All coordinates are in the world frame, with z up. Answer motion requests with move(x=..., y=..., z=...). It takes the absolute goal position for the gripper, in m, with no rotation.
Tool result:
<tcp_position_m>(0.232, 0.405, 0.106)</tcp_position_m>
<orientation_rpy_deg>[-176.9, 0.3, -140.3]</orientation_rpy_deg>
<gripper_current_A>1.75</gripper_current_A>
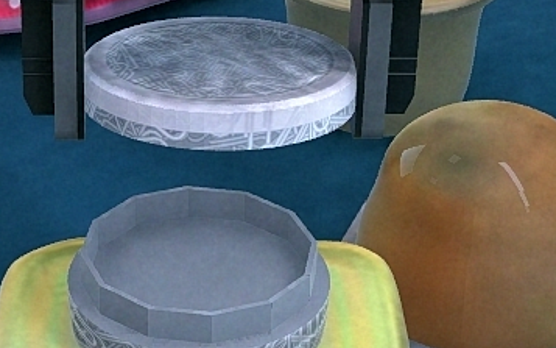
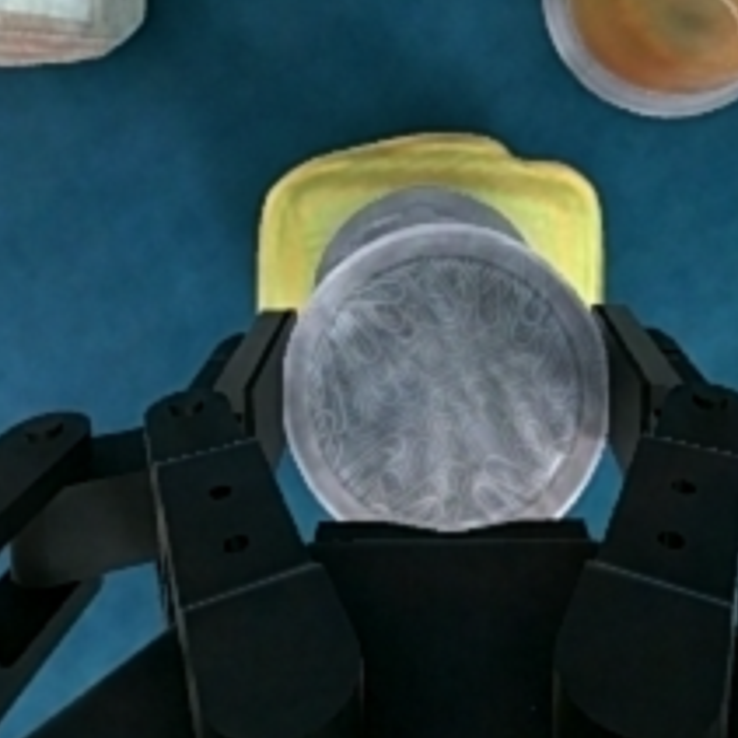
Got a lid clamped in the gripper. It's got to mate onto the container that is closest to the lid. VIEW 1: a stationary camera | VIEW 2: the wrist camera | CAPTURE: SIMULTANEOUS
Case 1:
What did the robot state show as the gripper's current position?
(0.232, 0.405, 0.106)

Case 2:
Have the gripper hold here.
move(x=0.232, y=0.405, z=0.106)
